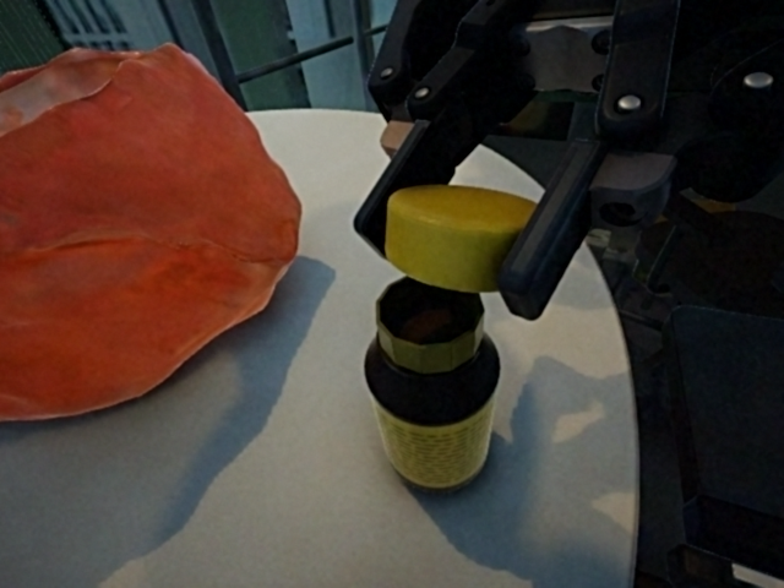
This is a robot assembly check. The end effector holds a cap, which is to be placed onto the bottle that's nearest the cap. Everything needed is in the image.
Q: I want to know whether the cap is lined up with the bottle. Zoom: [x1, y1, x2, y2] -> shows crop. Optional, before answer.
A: [340, 70, 660, 390]
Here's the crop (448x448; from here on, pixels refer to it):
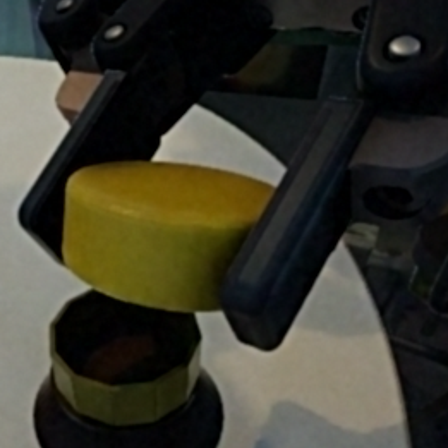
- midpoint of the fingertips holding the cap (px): [130, 290]
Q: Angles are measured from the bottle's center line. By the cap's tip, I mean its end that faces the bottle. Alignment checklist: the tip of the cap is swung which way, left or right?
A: left
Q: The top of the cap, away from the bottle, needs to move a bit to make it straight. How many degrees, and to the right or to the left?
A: 8° to the left
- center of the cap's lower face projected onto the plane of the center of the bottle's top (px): [165, 340]
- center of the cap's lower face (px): [166, 266]
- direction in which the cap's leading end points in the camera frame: [-0.06, 0.88, 0.48]
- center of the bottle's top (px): [122, 330]
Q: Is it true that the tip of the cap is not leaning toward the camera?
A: No
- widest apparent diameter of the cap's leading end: 215 px
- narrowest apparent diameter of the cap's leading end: 82 px
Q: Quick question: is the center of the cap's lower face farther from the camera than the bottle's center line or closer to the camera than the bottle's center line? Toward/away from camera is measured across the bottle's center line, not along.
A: closer
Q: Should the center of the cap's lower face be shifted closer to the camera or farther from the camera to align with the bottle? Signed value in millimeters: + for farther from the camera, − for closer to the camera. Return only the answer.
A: 4
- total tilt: 18°
